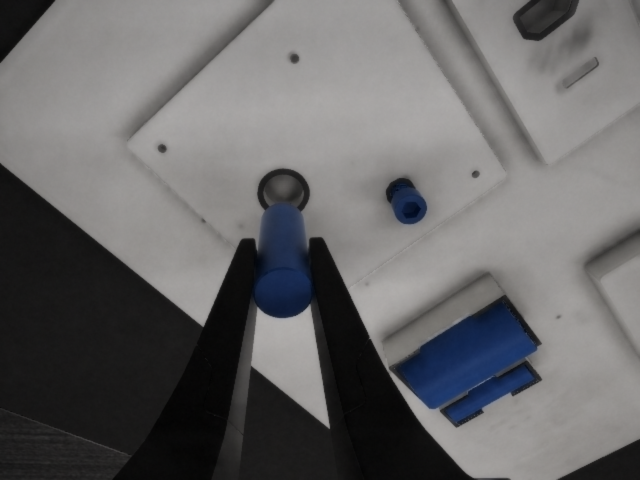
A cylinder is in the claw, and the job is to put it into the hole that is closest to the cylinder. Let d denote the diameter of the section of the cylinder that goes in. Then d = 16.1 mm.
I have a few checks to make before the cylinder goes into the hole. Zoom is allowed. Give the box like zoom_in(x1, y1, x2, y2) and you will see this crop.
zoom_in(150, 110, 370, 330)
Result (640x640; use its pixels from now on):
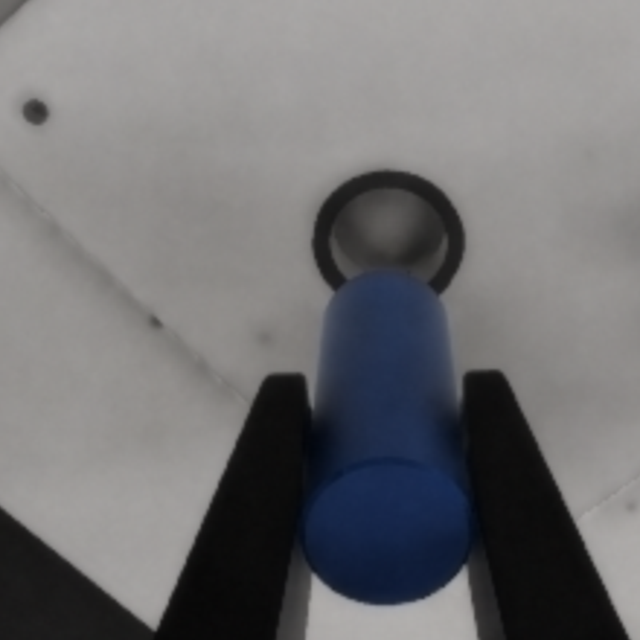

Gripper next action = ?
Tilt the cylinder's tail end 3° away from the camera, pivoting on its leading end. Move the cylinder 1.5 mm towards the camera. Then guide it straight in.

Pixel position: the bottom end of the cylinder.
(385, 327)

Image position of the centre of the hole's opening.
(388, 243)

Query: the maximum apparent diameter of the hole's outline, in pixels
117

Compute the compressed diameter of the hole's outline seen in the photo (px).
108

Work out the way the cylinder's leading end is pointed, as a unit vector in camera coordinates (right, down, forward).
[-0.09, -0.41, 0.91]

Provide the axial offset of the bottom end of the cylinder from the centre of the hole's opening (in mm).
24.6

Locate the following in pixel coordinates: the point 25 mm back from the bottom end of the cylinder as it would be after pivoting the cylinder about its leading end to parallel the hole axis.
(382, 426)

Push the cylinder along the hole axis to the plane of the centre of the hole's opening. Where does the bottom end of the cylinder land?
(387, 253)
